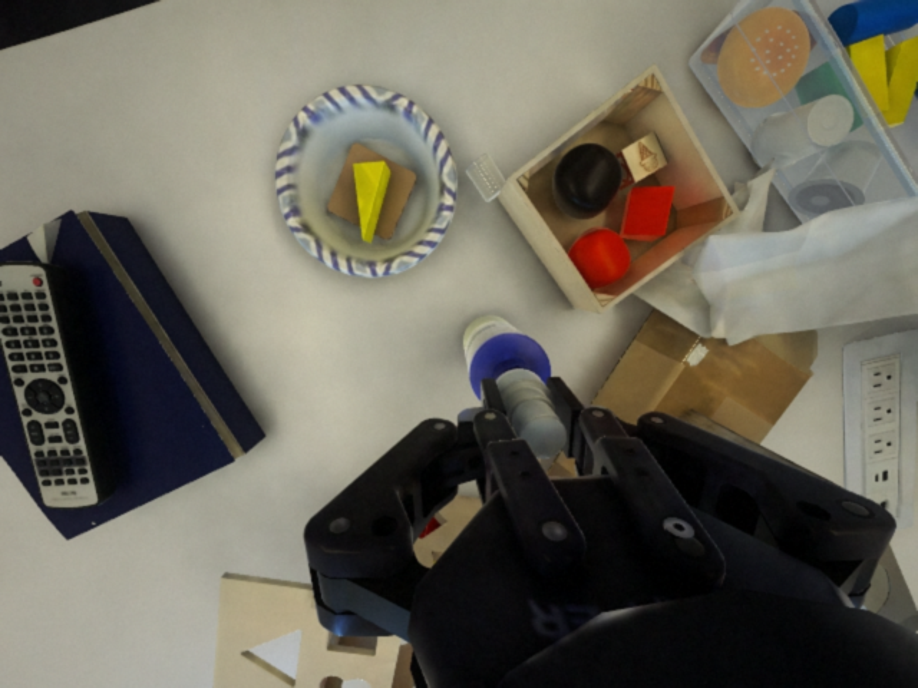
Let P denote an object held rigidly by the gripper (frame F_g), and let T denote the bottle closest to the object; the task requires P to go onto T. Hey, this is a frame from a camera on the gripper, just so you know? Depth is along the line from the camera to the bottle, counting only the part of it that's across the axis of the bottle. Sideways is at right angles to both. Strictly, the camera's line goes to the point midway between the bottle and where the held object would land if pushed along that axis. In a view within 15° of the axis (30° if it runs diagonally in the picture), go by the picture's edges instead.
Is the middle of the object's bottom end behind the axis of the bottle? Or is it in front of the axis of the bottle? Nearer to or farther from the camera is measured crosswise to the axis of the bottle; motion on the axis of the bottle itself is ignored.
In front
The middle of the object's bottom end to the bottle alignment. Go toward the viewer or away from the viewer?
Away
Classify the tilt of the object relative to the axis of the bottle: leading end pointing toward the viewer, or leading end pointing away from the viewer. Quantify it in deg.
0°
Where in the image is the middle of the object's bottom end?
(517, 395)
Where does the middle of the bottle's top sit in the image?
(515, 382)
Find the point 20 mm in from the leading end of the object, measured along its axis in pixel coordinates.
(526, 409)
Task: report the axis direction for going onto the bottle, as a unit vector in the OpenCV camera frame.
[-0.02, -0.18, 0.98]
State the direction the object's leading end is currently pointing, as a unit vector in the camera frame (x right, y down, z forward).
[-0.02, -0.18, 0.98]
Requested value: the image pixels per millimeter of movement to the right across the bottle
1.8
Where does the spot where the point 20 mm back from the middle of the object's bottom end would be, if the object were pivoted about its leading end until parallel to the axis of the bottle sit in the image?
(526, 409)
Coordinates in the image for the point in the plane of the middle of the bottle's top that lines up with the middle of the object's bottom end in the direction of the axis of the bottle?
(510, 382)
